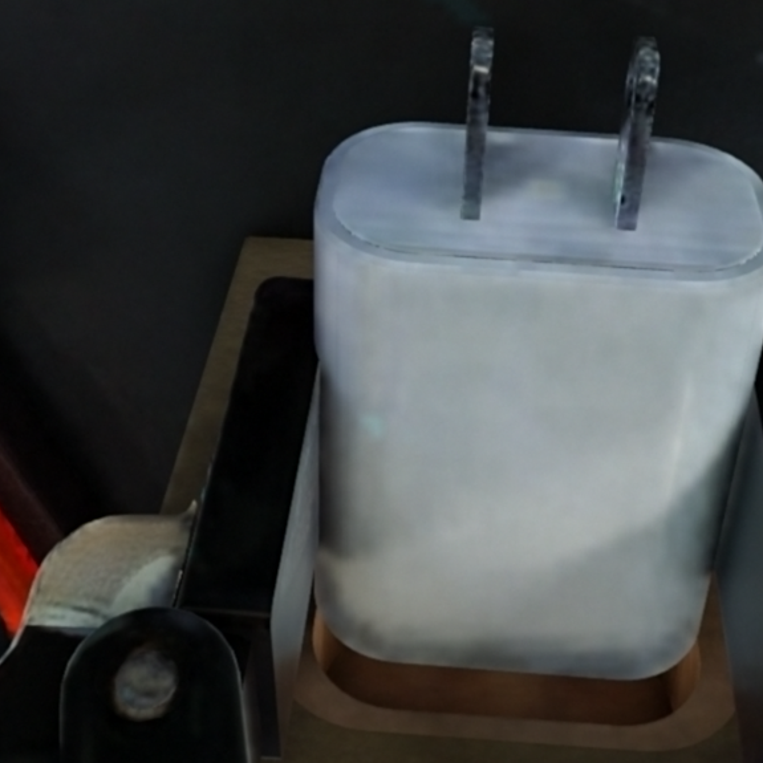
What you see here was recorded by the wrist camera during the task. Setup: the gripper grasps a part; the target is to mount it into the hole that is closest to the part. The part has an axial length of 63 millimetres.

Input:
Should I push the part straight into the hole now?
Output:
Yes. It's lined up and straight, so guide it straight in.
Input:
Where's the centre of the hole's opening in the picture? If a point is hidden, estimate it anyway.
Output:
(505, 619)
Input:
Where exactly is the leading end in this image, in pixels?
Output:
(505, 581)
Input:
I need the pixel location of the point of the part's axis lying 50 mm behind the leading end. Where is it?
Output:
(549, 166)
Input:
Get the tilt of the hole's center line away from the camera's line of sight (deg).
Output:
42°
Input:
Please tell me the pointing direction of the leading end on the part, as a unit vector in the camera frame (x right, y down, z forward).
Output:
[-0.04, 0.85, 0.53]
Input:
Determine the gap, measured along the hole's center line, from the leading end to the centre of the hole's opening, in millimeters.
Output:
5.5 mm
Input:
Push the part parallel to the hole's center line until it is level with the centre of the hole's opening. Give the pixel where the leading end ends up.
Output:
(502, 618)
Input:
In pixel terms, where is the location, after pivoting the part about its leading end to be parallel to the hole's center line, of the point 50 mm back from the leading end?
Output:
(543, 160)
